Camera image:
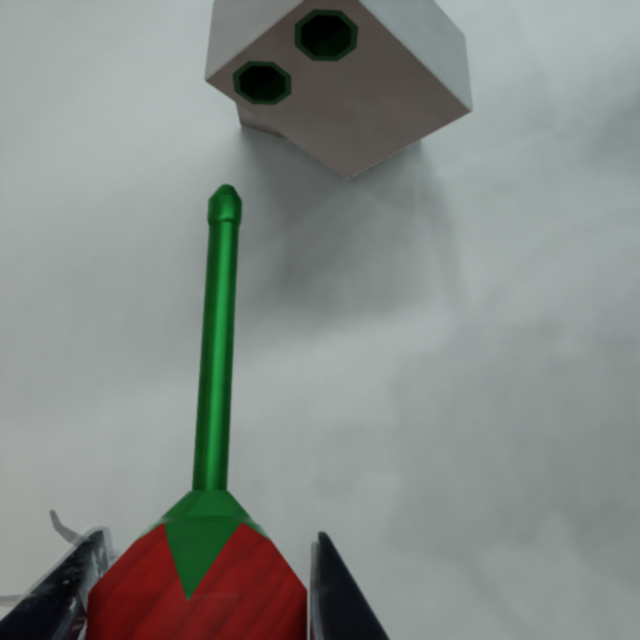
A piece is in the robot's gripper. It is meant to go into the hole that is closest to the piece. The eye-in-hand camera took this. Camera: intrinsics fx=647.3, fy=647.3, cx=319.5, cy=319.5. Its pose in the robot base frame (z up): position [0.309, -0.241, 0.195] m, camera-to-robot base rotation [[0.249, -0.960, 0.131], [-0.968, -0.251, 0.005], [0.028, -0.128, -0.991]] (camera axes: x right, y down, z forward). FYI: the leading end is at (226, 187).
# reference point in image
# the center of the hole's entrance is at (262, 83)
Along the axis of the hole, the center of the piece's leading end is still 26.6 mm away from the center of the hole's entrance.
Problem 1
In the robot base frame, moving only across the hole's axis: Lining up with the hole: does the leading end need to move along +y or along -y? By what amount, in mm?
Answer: -y, 5.1 mm

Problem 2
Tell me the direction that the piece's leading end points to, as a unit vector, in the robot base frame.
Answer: [0.94, 0.24, -0.24]

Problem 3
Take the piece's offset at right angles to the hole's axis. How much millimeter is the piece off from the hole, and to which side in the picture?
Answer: 5.3 mm to the left

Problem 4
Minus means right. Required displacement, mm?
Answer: -5.3 mm

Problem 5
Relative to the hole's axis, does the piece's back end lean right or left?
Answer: right

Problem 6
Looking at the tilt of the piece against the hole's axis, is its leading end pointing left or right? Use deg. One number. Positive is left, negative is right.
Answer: 2

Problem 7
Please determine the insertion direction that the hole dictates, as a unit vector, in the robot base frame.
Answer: [0.93, 0.22, -0.30]

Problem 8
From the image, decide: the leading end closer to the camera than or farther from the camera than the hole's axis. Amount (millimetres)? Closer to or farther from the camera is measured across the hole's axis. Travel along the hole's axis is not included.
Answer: closer, 0.4 mm

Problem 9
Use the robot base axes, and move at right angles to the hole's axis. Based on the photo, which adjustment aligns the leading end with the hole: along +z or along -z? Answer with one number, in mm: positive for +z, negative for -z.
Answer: -1.0

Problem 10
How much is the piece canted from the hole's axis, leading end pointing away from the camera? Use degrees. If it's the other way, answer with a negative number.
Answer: -3

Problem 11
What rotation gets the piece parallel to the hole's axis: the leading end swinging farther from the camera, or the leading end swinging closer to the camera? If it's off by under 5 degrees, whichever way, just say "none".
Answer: none
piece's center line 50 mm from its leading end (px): (211, 459)
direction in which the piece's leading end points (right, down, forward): [-0.01, -0.93, 0.36]
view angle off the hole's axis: 46 degrees
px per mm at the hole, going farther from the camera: 3.6
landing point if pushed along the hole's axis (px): (236, 79)
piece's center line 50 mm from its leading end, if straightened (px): (201, 455)
